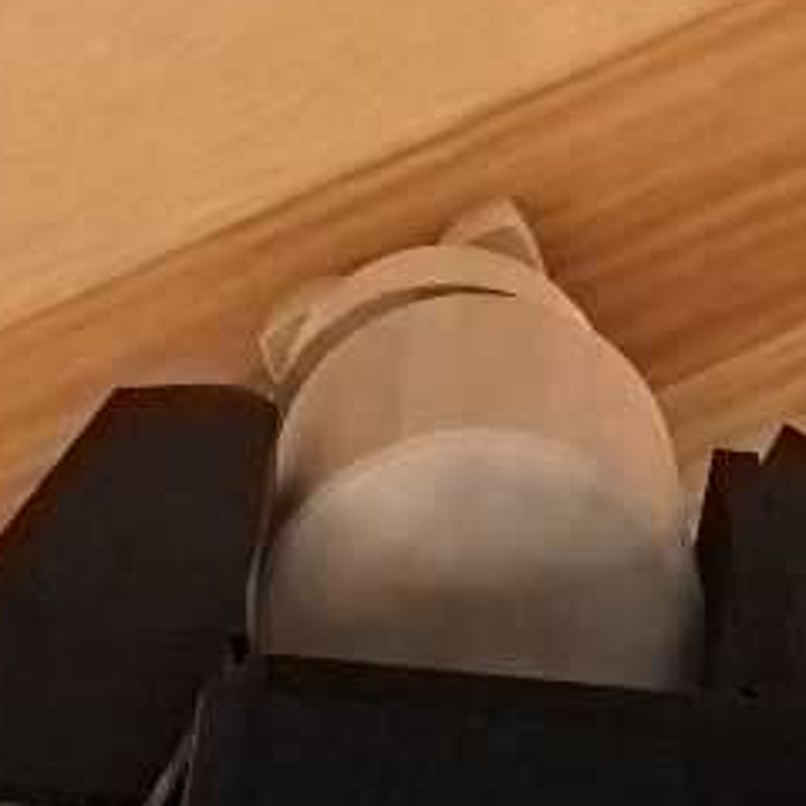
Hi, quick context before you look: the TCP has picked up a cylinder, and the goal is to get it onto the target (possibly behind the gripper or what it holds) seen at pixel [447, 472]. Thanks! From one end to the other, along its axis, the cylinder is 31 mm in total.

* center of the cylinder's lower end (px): [475, 479]
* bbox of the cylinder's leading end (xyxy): [276, 289, 673, 660]
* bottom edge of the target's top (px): [449, 660]
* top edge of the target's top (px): [445, 280]
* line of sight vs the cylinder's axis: 20 degrees
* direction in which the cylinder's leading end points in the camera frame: [-0.05, -0.35, 0.94]
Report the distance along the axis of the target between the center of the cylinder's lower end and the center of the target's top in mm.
Hard to tell from nearly end-on: probably 0 to 13 mm. A side view would settle it.
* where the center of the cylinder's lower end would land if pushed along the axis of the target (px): [474, 466]
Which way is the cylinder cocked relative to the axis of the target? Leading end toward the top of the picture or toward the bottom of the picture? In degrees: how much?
up, 10 degrees
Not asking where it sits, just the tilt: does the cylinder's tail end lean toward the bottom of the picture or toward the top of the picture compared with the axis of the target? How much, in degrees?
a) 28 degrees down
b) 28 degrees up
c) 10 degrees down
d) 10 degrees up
c
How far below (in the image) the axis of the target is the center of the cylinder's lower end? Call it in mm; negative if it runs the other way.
-0.4
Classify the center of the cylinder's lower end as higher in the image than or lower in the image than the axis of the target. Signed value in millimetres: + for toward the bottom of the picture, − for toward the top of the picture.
-0.4
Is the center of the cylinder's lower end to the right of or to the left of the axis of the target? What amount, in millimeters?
right, 2.0 mm
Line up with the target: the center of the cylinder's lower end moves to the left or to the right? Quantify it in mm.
left, 2.0 mm
